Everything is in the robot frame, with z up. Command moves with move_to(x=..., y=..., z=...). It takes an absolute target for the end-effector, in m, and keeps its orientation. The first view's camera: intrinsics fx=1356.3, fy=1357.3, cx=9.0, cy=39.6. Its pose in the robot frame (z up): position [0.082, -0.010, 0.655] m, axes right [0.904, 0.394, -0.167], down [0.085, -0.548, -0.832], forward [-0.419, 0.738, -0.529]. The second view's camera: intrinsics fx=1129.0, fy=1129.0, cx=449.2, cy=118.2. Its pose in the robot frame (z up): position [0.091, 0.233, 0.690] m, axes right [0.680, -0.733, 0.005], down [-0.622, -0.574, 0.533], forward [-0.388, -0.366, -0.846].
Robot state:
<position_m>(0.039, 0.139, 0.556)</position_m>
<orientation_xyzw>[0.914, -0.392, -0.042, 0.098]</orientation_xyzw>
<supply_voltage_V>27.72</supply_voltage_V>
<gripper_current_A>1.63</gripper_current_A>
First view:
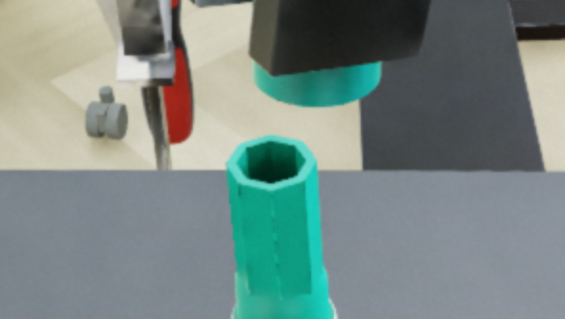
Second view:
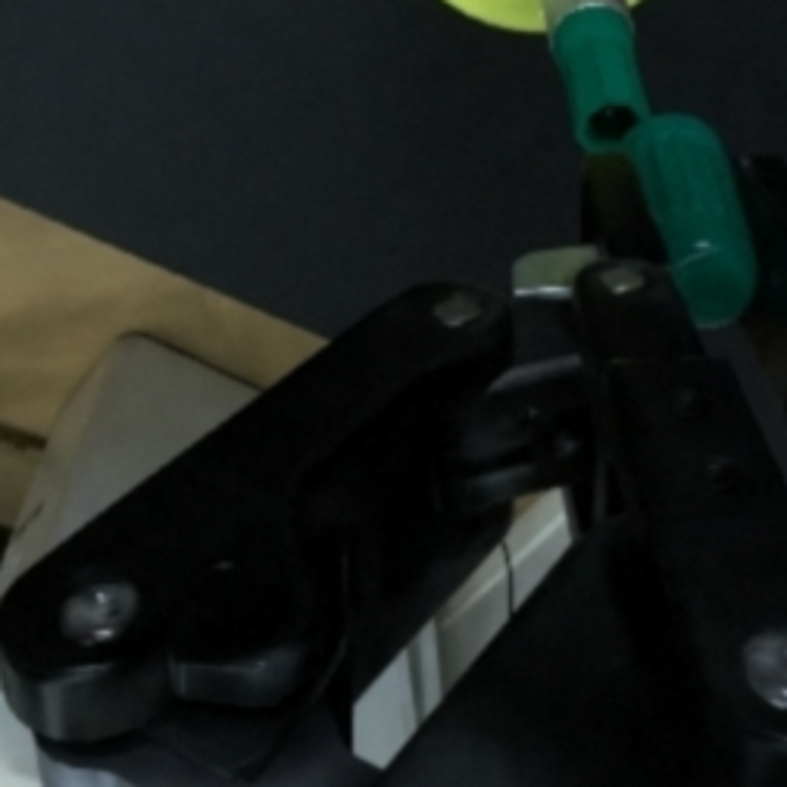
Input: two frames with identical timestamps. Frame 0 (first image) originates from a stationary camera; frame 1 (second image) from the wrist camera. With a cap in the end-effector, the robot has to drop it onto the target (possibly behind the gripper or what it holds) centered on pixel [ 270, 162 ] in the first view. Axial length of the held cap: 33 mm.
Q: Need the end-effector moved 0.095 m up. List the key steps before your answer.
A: Now at (0.039, 0.139, 0.556)
Move by (0.000, 0.000, 0.095)
x: 0.039 + 0.000 = 0.039
y: 0.139 + 0.000 = 0.139
z: 0.556 + 0.095 = 0.651
So: move_to(x=0.039, y=0.139, z=0.651)
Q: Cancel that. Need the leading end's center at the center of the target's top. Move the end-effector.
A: move_to(x=0.032, y=0.140, z=0.539)
